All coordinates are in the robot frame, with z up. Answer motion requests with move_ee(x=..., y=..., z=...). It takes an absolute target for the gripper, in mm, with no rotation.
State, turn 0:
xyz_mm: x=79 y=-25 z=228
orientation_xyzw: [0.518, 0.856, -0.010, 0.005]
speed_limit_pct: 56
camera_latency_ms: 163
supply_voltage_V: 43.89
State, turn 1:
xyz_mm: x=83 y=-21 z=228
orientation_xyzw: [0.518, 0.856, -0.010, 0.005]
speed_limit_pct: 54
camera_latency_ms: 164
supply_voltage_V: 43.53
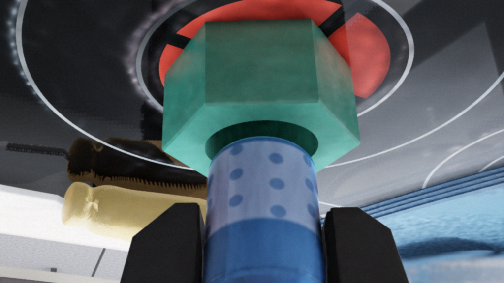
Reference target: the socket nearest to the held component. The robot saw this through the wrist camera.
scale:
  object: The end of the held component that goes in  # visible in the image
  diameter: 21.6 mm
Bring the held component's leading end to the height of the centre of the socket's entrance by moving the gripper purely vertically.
move_ee(x=83, y=-21, z=223)

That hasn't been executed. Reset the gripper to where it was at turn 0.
move_ee(x=79, y=-25, z=228)

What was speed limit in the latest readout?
54%
